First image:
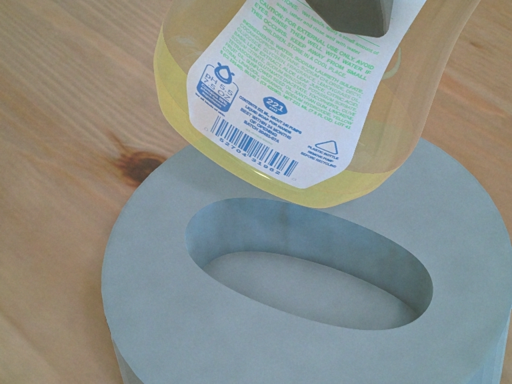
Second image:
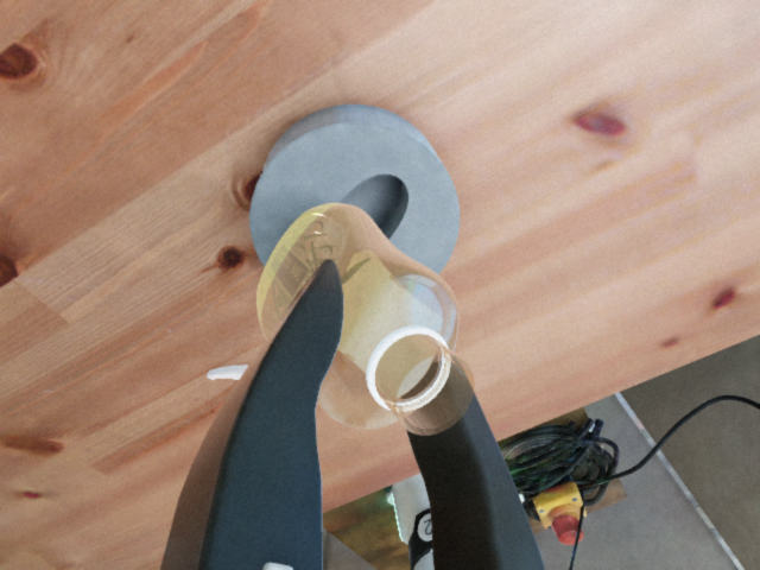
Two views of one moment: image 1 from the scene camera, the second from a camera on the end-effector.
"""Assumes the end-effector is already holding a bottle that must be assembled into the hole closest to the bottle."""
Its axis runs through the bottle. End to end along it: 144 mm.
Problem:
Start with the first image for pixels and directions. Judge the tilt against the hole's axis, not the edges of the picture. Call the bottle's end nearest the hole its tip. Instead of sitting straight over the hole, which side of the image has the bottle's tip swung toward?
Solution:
Left

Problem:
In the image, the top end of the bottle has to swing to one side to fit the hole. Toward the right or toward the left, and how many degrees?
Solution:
Toward the left, 19°

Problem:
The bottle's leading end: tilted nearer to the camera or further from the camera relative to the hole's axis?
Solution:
Further

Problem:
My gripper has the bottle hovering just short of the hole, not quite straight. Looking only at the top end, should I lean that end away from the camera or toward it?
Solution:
Away from the camera.

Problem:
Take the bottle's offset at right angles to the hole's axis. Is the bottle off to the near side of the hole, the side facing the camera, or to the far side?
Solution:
far
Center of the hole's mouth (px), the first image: (305, 260)
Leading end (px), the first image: (260, 130)
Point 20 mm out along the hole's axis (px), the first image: (303, 218)
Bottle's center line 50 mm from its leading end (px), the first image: (313, 40)
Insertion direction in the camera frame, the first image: [0.06, 0.64, 0.77]
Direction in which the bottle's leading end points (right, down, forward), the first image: [-0.27, 0.43, 0.86]
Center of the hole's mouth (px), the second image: (357, 230)
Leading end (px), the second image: (303, 264)
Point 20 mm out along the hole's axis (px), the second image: (358, 247)
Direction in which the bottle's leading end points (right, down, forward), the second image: [-0.37, -0.26, 0.89]
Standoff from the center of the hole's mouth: 27.4 mm
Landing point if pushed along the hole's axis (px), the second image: (306, 240)
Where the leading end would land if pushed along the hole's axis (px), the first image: (265, 190)
